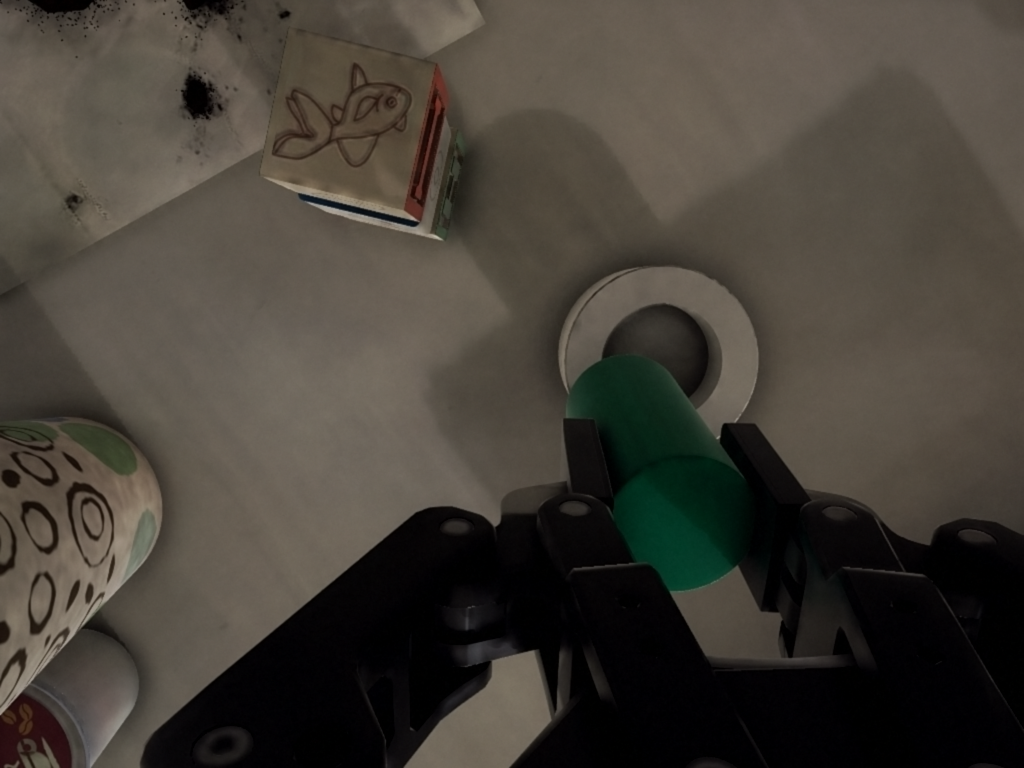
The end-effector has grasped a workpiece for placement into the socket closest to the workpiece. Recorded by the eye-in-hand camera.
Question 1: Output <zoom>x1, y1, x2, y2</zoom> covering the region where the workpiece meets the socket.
<zoom>490, 250, 830, 590</zoom>
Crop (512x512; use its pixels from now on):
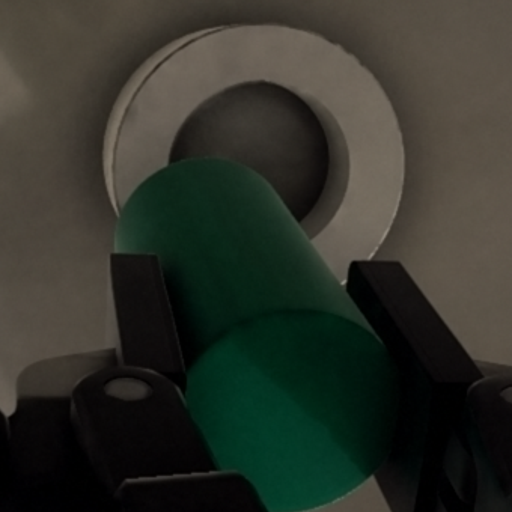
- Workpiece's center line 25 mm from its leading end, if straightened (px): (222, 261)
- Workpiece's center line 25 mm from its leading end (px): (227, 299)
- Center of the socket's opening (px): (258, 170)
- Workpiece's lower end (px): (200, 236)
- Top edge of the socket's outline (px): (260, 78)
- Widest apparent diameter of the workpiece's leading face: 174 px
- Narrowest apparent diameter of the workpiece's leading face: 154 px
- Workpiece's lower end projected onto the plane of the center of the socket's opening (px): (185, 219)
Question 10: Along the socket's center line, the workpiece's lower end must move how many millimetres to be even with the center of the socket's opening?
Unclear when looking along the axis: roughly 2 to 26 mm. A side view would help.
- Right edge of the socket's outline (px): (350, 170)
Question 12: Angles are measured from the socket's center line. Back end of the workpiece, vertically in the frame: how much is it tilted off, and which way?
13°, down
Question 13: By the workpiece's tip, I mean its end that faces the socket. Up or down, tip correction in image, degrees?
Down 13°
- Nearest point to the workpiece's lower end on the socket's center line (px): (281, 181)
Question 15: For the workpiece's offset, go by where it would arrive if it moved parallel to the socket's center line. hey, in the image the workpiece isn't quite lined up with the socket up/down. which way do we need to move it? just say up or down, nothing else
up
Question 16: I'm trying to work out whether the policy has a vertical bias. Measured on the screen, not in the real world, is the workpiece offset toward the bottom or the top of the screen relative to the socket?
Bottom
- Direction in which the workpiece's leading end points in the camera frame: [-0.03, -0.35, 0.94]
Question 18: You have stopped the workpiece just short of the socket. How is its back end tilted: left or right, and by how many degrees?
Right, 2°
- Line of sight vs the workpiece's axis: 24°
